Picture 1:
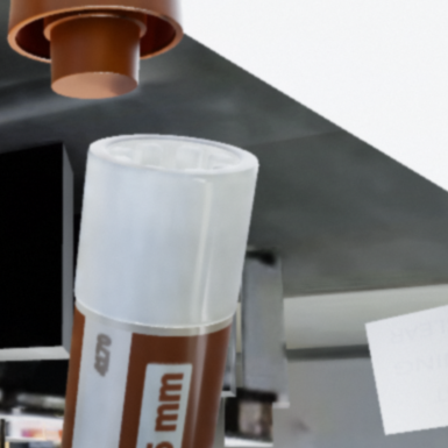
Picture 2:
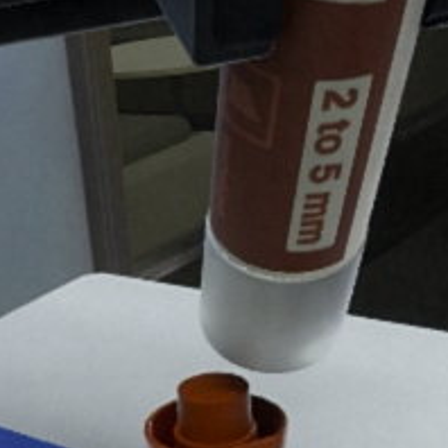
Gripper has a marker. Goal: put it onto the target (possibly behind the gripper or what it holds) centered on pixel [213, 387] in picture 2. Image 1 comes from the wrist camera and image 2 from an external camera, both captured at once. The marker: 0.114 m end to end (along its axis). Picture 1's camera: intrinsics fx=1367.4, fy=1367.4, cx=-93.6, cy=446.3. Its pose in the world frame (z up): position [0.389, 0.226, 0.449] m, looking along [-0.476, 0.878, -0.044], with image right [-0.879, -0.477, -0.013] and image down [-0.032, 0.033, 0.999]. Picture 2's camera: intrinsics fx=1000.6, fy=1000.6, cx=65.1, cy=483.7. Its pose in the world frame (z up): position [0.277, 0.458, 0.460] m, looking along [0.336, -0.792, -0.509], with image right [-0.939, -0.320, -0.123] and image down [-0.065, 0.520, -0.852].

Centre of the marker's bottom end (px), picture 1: [173, 152]
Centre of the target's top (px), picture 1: [94, 86]
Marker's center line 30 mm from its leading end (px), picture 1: [140, 411]
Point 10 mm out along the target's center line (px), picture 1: [93, 178]
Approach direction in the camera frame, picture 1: [0.01, -1.00, 0.04]
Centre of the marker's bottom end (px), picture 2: [270, 318]
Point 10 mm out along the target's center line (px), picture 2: [209, 314]
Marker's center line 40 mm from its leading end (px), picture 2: [318, 31]
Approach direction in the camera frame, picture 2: [0.12, 0.85, 0.51]
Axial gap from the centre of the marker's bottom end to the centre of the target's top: 7 mm
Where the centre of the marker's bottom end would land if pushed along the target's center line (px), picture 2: [271, 371]
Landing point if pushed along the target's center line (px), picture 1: [173, 83]

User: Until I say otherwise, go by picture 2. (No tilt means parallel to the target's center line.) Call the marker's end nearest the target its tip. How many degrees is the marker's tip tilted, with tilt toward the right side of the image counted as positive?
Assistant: -6.3°

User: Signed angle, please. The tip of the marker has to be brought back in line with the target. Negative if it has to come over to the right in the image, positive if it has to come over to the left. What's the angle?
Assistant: -6.3°

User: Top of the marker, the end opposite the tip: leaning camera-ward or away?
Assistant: Camera-ward

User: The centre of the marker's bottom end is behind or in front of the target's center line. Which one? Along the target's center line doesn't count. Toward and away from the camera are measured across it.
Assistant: Behind

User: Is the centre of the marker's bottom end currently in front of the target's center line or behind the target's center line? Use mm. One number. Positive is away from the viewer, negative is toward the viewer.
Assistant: 4
